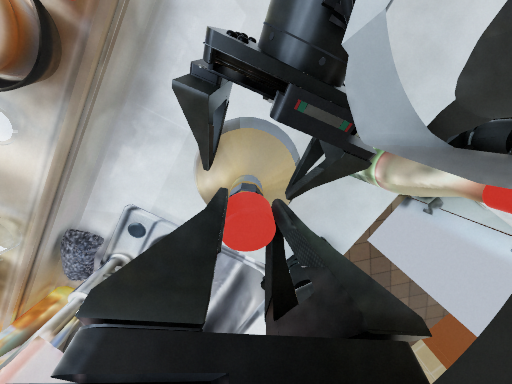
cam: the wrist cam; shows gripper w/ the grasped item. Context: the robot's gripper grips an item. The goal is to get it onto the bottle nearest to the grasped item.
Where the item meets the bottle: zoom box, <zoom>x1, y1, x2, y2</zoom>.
<zoom>200, 160, 300, 260</zoom>
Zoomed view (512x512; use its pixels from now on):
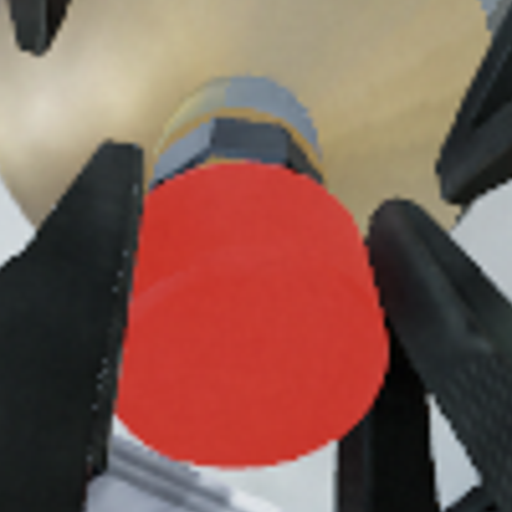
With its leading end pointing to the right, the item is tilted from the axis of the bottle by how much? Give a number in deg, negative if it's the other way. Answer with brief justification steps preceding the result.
Leading end at (238, 263)
20 mm back along its center line: (244, 377)
If it were straight, that would be at (234, 340)
The difference has a component of 11.4 px to the right
At about 9.41 px/mm, that's 11.4 / 9.41 = 1.2 mm
Its rear end leans asin(1.2 / 20) = 3° that way, so its leading end points to the left
Answer: -3
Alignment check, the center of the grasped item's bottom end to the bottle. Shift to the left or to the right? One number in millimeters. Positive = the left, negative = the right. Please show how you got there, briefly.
Leading end at (238, 263), bottle at (234, 238)
Gap along the axis ≈ 7.7 mm
Pushed straight on, it lands at (239, 240)
Its miss has a component of 4.5 px to the right
Scale that way ≈ 7.44 px/mm
Offset = 4.5 / 7.44 = 0.6 mm
Answer: 0.6
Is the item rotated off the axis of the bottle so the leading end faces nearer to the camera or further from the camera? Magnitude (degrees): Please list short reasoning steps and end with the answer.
If it were straight, the item would be seen about 24° from end-on
It's seen about 38° from end-on
Its rear end leans 38 - 24 = 14° further from the camera, so its leading end points nearer to the camera
Answer: 14° nearer
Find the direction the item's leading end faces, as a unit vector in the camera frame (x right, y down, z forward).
[-0.08, -0.52, 0.85]
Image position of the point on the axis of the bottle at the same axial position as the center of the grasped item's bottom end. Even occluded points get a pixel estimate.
(233, 261)
